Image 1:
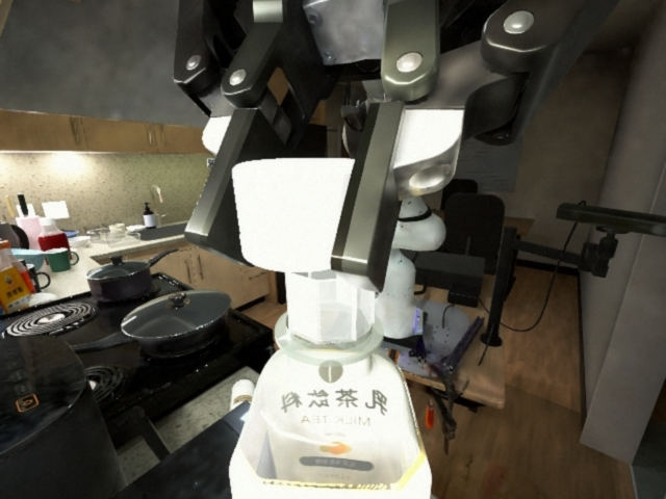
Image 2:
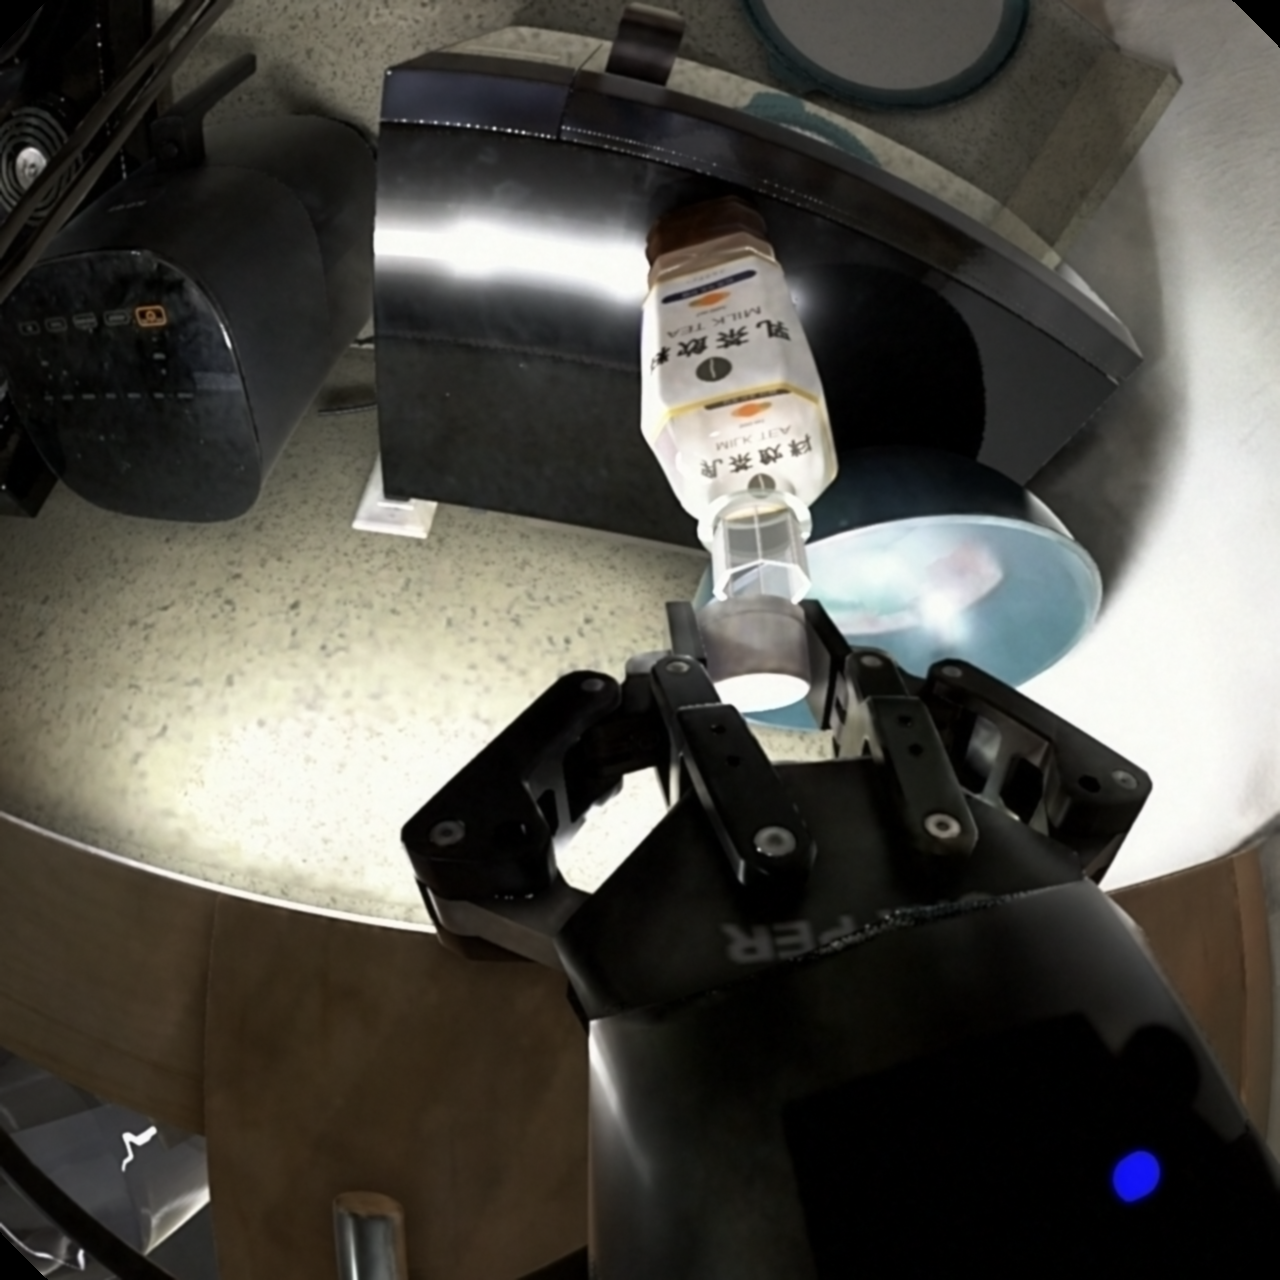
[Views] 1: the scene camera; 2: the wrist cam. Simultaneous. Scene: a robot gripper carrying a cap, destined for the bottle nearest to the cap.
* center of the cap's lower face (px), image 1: (304, 247)
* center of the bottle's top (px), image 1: (328, 263)
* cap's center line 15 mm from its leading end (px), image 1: (300, 191)
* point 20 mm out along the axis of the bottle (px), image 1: (327, 192)
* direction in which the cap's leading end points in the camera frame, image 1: [0.03, 0.91, 0.41]
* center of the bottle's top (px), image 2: (762, 588)
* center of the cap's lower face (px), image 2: (747, 619)
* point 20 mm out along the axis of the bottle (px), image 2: (769, 653)
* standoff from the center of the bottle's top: 6.1 mm
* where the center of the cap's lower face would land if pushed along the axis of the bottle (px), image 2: (745, 600)
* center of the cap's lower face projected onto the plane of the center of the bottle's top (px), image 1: (305, 269)

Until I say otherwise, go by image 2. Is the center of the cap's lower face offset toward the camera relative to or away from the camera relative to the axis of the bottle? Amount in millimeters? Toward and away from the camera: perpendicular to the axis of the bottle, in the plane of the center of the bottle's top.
5.4 mm away

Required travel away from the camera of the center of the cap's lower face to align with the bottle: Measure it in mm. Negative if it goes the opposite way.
-5.4

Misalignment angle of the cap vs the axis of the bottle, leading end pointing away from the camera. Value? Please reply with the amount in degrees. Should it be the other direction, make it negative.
-7

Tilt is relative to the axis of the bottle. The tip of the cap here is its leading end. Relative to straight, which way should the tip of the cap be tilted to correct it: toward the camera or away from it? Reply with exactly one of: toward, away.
away
